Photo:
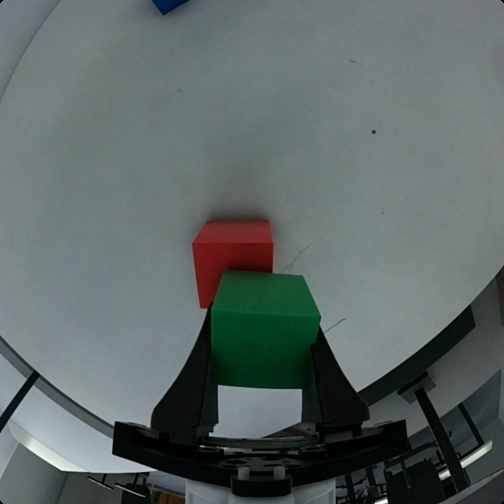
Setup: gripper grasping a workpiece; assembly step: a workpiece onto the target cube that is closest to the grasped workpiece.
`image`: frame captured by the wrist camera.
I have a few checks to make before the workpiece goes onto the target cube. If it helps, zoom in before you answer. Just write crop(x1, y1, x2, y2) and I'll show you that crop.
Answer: crop(150, 170, 390, 410)
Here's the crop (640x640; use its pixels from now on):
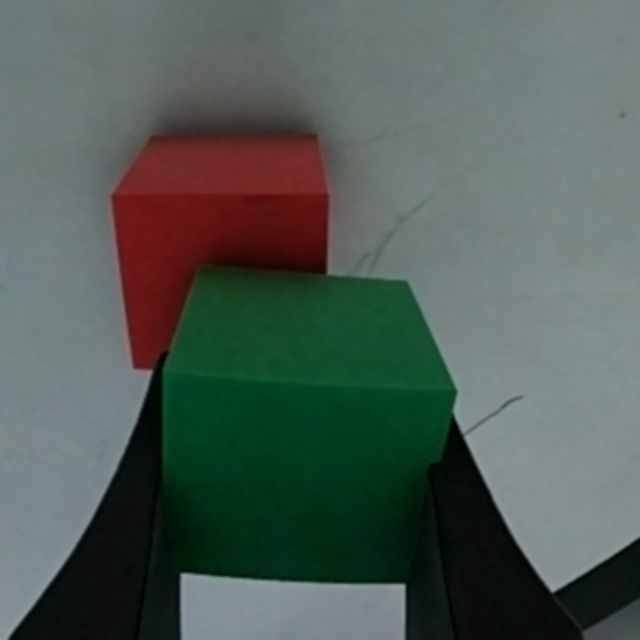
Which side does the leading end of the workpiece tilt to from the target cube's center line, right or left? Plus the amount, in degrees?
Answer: 1° right
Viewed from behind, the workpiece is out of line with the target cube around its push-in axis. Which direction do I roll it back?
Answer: Counterclockwise
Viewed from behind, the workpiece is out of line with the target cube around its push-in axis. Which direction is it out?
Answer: Clockwise
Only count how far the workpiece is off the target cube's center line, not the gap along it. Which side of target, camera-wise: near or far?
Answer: Far.
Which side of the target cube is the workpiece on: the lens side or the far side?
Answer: the far side
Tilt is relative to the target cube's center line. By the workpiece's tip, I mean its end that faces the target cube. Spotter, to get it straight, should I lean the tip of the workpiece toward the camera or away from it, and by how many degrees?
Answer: Toward the camera, 6°
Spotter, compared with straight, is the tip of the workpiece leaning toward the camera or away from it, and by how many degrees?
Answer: Away from the camera, 6°
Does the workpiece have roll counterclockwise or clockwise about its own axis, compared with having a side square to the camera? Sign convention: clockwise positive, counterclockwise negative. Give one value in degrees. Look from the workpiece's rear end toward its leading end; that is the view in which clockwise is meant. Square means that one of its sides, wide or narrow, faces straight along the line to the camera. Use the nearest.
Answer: 7
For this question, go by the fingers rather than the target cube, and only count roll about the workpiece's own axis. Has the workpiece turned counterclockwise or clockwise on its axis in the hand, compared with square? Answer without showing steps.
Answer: Clockwise
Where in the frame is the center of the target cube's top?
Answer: (222, 290)
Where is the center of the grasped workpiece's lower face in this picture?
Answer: (295, 363)
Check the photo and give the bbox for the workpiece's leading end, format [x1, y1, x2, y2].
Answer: [193, 263, 408, 447]
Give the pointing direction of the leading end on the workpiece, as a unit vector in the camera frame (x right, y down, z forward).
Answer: [0.02, -0.29, 0.96]
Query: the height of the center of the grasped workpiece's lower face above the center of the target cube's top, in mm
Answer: 3.9
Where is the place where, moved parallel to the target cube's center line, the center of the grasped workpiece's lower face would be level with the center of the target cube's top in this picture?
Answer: (294, 354)
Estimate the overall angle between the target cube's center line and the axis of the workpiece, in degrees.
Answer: 6
